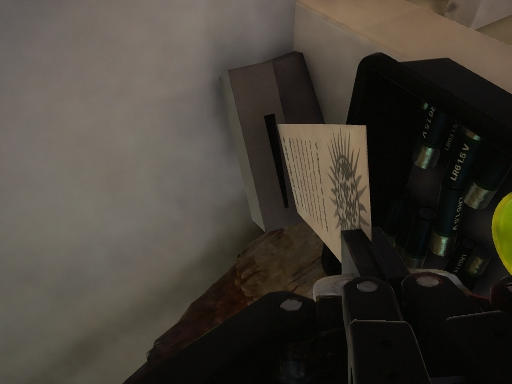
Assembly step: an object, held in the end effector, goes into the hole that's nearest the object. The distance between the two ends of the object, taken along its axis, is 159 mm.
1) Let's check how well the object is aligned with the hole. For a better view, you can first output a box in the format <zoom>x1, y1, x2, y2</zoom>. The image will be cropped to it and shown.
<zoom>212, 10, 512, 310</zoom>
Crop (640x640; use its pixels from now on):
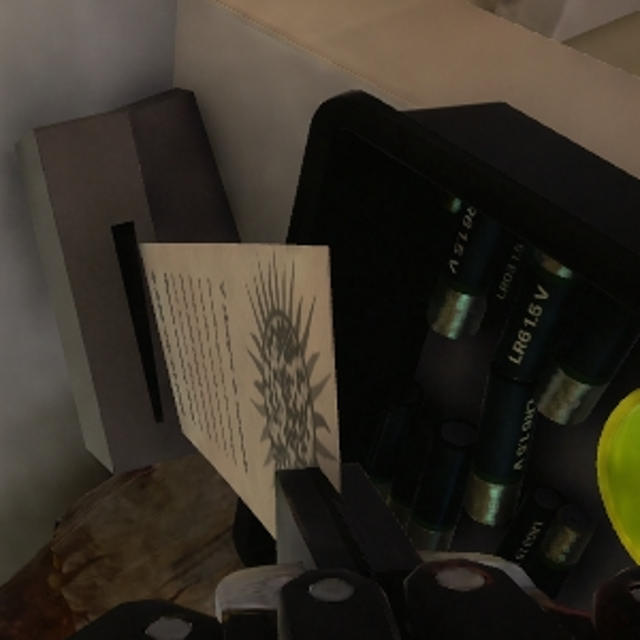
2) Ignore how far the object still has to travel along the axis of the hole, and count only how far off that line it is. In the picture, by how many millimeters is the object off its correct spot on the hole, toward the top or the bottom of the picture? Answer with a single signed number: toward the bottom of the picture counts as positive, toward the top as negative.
+2.9 mm
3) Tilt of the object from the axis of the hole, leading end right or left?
right
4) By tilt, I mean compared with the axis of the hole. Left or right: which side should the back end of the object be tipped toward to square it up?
Right
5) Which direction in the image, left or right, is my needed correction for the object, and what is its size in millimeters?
Left, 3.3 mm
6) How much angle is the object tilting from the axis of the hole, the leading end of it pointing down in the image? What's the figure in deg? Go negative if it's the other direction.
-1
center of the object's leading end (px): [161, 339]
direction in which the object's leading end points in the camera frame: [-0.09, -0.13, 0.99]
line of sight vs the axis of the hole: 13°
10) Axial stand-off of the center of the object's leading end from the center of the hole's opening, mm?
Can't tell exactly from nearly end-on: probably 0 to 22 mm. A side view would help.
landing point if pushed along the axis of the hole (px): [148, 335]
